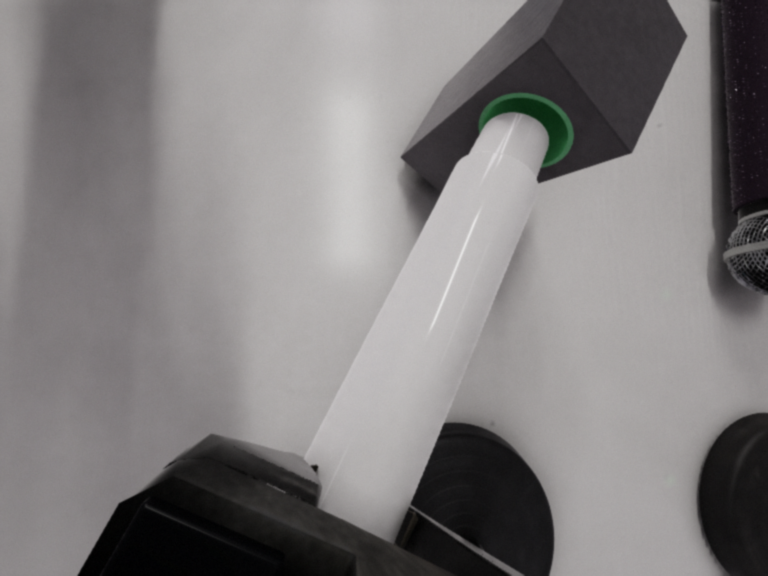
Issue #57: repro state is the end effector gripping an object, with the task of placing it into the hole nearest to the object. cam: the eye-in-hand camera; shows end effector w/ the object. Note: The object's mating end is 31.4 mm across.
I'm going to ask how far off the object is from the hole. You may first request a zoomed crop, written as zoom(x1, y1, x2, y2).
zoom(270, 60, 690, 480)
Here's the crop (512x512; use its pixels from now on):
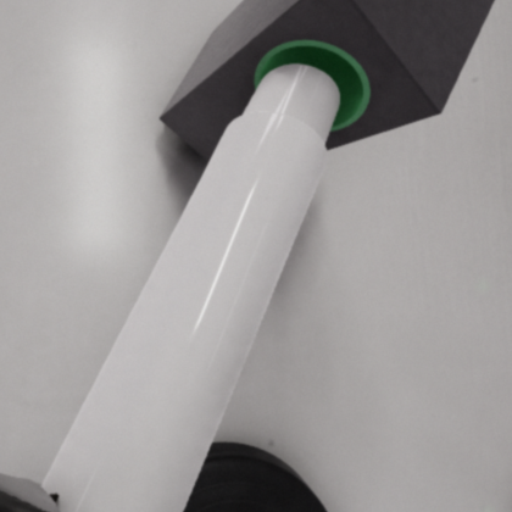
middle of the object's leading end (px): (298, 96)
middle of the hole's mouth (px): (307, 91)
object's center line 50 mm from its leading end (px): (235, 231)
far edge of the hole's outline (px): (290, 122)
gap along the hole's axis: 4.4 mm
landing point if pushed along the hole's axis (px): (304, 85)
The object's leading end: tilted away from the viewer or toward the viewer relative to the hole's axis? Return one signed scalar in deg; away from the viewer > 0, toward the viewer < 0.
1.9
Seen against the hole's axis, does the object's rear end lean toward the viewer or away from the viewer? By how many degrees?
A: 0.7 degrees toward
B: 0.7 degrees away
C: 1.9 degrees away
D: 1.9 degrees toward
D
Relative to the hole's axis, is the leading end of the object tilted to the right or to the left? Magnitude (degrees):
left, 3.4 degrees
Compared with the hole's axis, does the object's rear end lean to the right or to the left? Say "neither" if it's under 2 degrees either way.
right
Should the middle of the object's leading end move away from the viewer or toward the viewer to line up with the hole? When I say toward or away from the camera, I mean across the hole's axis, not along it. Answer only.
away
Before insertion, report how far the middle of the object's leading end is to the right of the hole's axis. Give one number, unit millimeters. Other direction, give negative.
-1.9
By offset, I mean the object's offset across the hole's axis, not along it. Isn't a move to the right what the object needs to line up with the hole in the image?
Yes
